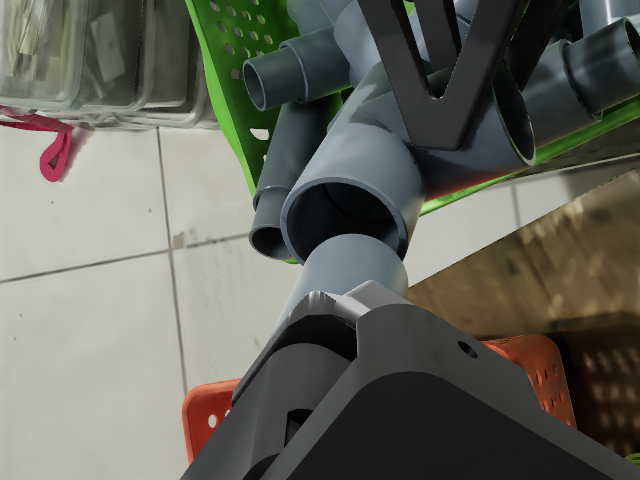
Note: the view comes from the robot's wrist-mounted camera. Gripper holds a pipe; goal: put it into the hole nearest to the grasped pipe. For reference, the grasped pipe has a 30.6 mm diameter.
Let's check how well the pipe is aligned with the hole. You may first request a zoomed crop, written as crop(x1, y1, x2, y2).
crop(160, 80, 460, 380)
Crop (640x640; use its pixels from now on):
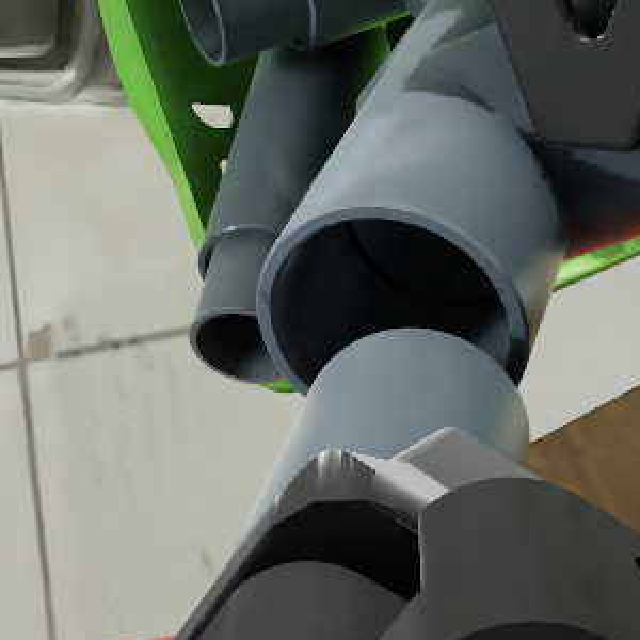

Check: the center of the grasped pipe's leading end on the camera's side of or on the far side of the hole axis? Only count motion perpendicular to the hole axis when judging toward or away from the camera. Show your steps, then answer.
Leading end at [415, 435], hole at [389, 328]
Gap along the axis ≈ 7.2 mm
Pushed straight in, it lands at [427, 404]
Its miss has a component of 54.3 px away from the camera
Scale that way ≈ 5.85 px/mm
Offset = 54.3 / 5.85 = 9.3 mm
Answer: far side

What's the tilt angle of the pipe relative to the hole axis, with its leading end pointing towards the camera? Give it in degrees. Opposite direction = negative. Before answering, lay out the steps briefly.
Leading end at [415, 435]
10 mm back along its center line: [406, 465]
If it were straight, that would be at [395, 481]
The difference has a component of 16.9 px towards the camera
At about 5.88 px/mm, that's 16.9 / 5.88 = 2.9 mm
Its back end leans asin(2.9 / 10) = 17° that way, so its leading end points away from the camera
Answer: -17

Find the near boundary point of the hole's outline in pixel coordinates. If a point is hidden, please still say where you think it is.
[430, 232]

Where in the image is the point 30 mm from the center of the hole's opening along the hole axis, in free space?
[323, 463]

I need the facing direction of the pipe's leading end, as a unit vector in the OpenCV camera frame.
[0.15, -0.33, 0.93]

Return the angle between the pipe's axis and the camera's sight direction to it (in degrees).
23

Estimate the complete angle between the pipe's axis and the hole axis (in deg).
17
